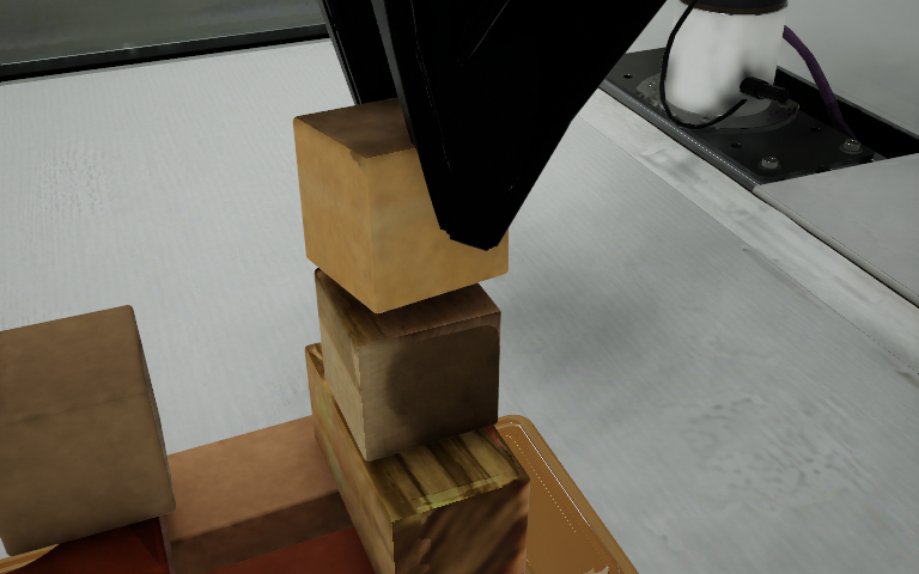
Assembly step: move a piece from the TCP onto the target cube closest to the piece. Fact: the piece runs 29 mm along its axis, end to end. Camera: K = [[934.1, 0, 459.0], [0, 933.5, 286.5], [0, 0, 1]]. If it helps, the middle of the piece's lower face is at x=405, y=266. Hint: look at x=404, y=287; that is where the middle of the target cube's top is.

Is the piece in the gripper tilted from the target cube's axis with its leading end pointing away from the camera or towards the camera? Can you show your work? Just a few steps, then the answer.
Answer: If it were straight, the piece would be seen about 58° from end-on
It's seen about 65° from end-on
Its top leans 65 - 58 = 7° away from the camera, so its leading end points towards the camera
Answer: towards
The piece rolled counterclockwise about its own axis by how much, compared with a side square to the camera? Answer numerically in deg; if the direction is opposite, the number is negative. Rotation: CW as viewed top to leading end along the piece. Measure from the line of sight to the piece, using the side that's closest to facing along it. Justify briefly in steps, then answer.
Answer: Across its leading end, its midline runs from x=337, y=286 to x=468, y=248
Square to the camera, that would run from x=329, y=270 to x=480, y=263
So it's rolled about 29° counterclockwise
Answer: +29
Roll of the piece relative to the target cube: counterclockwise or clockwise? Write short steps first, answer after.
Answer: Across its leading end, its midline runs from x=337, y=286 to x=468, y=248
Matched to the target cube, that would run from x=332, y=281 to x=474, y=253
So it's rolled about 10° counterclockwise
Answer: counterclockwise
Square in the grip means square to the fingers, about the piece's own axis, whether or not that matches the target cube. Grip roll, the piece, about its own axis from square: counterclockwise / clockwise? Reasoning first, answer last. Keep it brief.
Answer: Across its leading end, its midline runs from x=337, y=286 to x=468, y=248
Square in the fingers, that would run from x=333, y=281 to x=473, y=252
So it's rolled about 9° counterclockwise
Answer: counterclockwise
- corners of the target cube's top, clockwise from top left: x=311, y=267, x=444, y=237, x=504, y=309, x=355, y=347
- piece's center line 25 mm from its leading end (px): x=399, y=142
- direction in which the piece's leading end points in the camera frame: [0.02, 0.89, 0.45]
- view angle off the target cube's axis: 57 degrees
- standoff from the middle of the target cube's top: 4.7 mm
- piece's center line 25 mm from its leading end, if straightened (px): x=400, y=148
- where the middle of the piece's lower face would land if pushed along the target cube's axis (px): x=406, y=287
